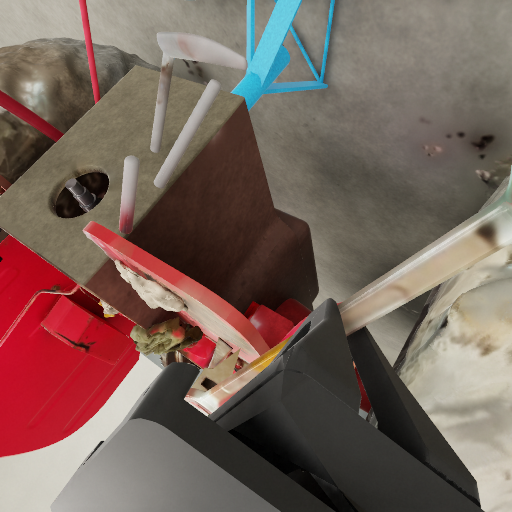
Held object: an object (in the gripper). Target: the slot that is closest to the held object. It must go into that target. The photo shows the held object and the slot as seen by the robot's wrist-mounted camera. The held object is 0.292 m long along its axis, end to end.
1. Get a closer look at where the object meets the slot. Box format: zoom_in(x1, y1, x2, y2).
zoom_in(70, 290, 280, 500)
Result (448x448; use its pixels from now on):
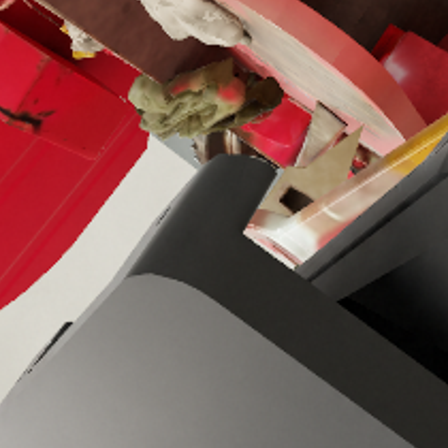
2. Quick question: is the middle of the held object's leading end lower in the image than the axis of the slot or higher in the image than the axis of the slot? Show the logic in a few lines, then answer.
Leading end at (268, 256), slot at (307, 209)
Gap along the axis ≈ 271.8 mm
Pushed straight in, it lands at (299, 227)
Its miss has a component of 17.2 px down in the image
Scale that way ≈ 1.56 px/mm
Offset = 17.2 / 1.56 = 11.0 mm
So: Lower
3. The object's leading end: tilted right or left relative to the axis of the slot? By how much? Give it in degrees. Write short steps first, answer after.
Leading end at (268, 256)
50 mm back along its center line: (320, 225)
If it were straight, that would be at (255, 269)
The difference has a component of 62.3 px right
At about 3.24 px/mm, that's 62.3 / 3.24 = 19.2 mm
Its tail end leans asin(19.2 / 50) = 23° that way, so its leading end points left
So: 23° left
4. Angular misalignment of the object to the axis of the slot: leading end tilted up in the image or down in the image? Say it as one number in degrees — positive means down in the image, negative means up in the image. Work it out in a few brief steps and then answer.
Leading end at (268, 256)
50 mm back along its center line: (320, 225)
If it were straight, that would be at (255, 269)
The difference has a component of 42.9 px up in the image
At about 3.45 px/mm, that's 42.9 / 3.45 = 12.4 mm
Its tail end leans asin(12.4 / 50) = 14° that way, so its leading end points down in the image
So: +14
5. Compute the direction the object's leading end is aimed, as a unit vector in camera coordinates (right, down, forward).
[-0.45, 0.50, 0.74]
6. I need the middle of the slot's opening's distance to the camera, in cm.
59.2 cm
